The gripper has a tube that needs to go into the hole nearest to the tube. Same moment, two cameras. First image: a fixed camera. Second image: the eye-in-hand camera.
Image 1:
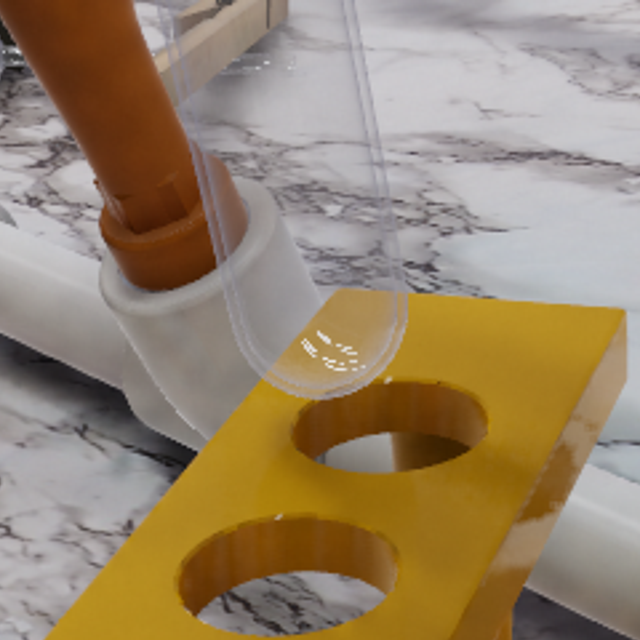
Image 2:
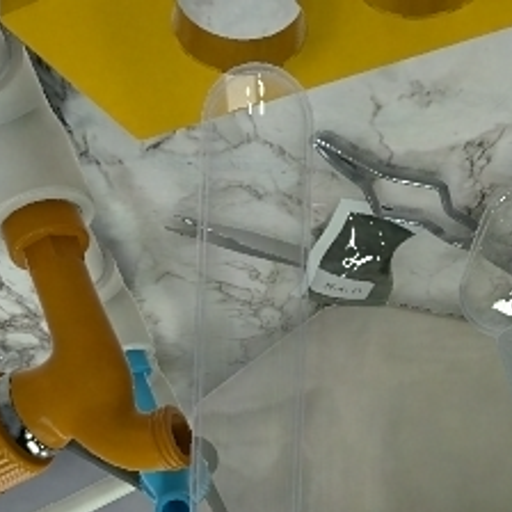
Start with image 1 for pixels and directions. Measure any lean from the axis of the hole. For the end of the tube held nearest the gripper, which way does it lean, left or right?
left
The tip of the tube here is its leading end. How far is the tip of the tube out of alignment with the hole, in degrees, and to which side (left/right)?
7 degrees, right
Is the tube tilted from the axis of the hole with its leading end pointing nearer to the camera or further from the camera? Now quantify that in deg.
11° nearer
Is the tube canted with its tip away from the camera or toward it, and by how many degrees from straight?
Tip toward the camera, 11°
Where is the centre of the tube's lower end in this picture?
[337, 394]
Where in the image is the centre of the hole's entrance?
[390, 423]
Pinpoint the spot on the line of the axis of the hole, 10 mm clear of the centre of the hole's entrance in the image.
[385, 339]
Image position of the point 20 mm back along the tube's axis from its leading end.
[298, 210]
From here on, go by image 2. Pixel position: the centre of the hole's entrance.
[239, 29]
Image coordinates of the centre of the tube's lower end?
[260, 68]
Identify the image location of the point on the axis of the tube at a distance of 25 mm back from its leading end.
[255, 217]
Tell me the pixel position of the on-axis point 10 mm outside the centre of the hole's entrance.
[238, 84]
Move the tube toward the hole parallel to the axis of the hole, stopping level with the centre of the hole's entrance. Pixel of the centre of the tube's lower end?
[260, 50]
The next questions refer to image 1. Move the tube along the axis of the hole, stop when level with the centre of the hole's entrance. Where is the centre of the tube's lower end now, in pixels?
[339, 422]
